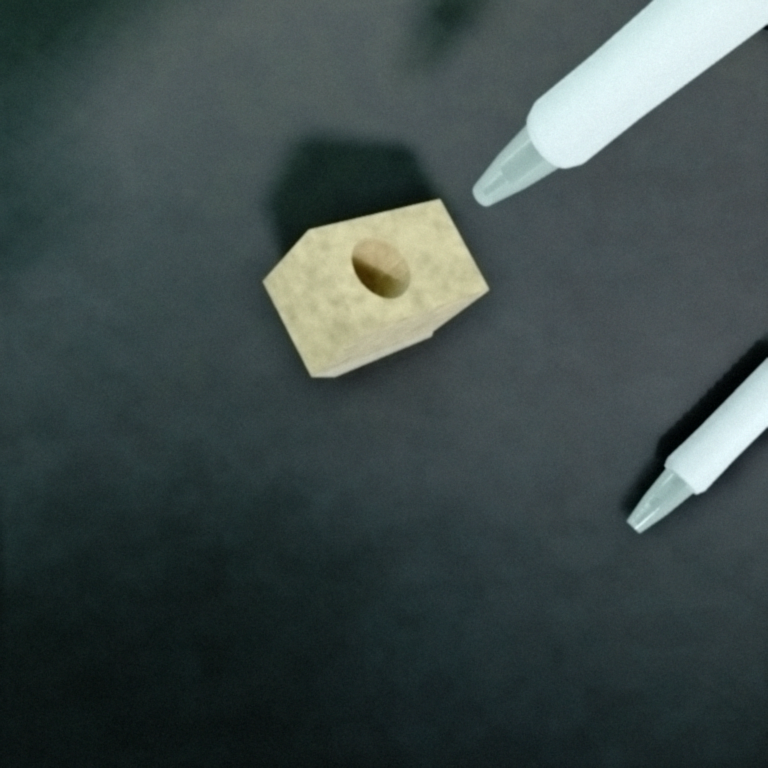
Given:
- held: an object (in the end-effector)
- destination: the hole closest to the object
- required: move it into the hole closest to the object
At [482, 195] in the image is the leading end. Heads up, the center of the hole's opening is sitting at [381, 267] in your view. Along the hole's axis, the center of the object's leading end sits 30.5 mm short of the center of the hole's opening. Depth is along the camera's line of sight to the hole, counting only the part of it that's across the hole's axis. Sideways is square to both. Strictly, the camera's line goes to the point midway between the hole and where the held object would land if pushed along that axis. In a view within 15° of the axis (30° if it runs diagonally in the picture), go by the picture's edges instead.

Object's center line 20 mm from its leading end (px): [566, 127]
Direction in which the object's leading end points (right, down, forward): [-0.55, 0.35, 0.76]
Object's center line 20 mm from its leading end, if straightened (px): [562, 124]
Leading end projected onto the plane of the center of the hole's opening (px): [388, 278]
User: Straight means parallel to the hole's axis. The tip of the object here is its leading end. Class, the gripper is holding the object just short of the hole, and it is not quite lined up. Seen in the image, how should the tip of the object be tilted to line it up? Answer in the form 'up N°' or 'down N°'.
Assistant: down 2°
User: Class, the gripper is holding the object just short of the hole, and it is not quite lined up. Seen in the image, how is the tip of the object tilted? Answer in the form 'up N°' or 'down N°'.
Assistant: up 2°
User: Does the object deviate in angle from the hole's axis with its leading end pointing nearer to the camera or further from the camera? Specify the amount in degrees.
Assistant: 0°
